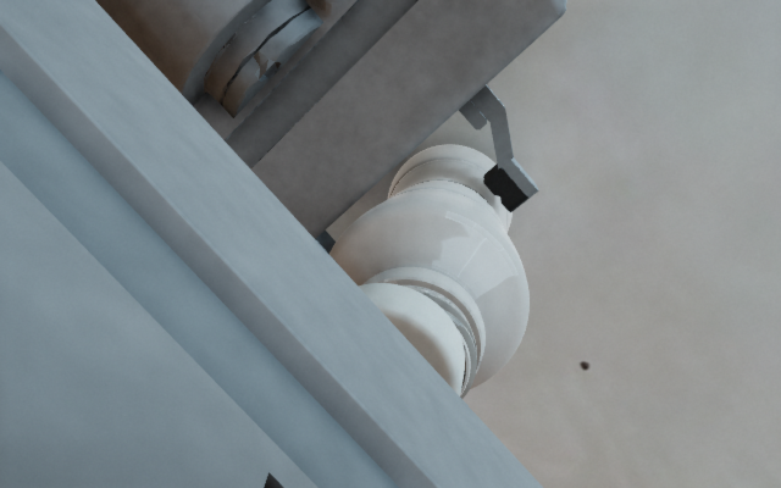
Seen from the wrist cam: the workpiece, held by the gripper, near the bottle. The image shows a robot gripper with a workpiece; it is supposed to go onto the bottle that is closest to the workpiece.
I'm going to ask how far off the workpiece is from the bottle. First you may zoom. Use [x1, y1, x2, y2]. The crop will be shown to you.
[230, 188, 530, 488]
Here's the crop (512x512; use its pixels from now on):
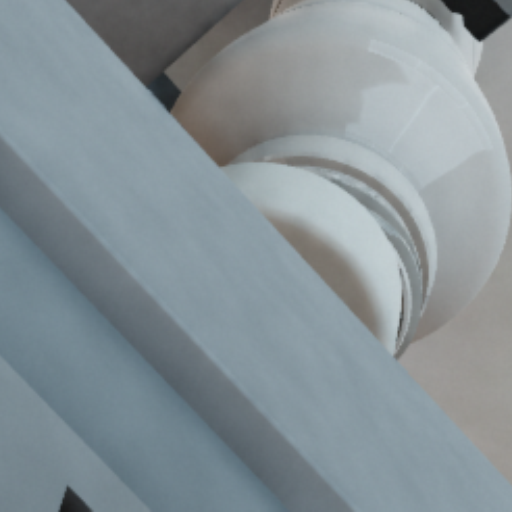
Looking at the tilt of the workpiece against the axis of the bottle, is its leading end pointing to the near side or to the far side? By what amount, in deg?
0 degrees
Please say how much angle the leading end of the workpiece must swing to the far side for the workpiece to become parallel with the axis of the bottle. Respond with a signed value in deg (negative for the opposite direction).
0
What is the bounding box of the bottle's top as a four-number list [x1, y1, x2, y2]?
[188, 197, 411, 398]
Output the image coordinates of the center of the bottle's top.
(297, 301)
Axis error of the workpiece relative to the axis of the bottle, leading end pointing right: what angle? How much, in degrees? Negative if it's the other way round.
1
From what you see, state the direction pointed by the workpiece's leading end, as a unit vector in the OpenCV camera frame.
[0.18, -0.29, 0.94]
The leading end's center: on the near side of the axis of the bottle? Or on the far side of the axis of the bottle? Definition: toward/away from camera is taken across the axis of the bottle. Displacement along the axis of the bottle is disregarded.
Near side
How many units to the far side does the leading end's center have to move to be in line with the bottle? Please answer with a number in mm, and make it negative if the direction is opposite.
2.7
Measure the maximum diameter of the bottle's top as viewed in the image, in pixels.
225 px
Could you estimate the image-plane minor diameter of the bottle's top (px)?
196 px
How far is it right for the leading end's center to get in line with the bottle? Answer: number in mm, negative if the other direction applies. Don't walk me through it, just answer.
4.9
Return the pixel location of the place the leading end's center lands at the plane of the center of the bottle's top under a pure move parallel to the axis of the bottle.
(271, 276)
